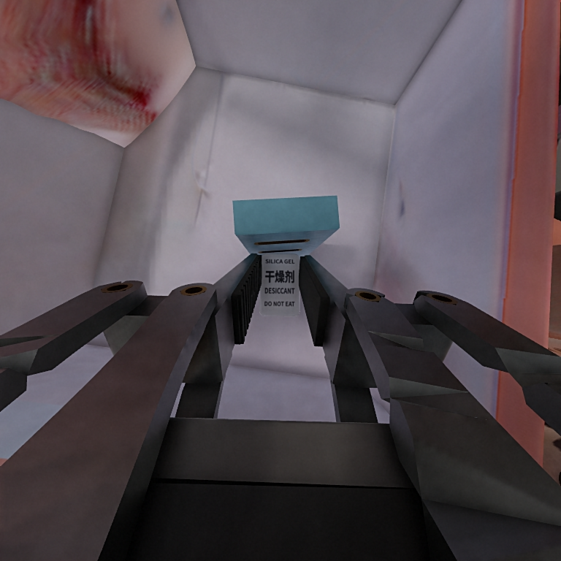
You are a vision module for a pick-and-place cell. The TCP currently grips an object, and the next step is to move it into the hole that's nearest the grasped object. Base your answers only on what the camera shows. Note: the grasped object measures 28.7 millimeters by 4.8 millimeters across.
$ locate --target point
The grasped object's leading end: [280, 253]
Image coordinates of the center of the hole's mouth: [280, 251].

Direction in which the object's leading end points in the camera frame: [0.01, -0.99, 0.14]
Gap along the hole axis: 2.9 mm
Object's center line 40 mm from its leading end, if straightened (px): [284, 308]
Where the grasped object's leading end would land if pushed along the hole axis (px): [279, 249]
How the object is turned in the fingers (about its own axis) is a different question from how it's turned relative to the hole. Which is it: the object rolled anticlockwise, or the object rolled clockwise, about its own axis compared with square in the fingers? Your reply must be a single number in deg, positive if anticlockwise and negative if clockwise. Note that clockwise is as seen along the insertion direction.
1.3
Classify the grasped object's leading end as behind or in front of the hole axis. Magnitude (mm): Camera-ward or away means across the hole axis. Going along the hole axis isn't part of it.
Unclear from this view: somewhere between 19.0 mm in front and 2.0 mm in front. A closer look or another angle would help.
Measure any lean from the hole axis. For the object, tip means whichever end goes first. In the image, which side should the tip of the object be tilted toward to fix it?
Left
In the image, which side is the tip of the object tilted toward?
Right
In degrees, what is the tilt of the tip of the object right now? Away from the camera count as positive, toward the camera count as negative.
+6.9°
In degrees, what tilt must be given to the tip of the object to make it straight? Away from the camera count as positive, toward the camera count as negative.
-6.9°
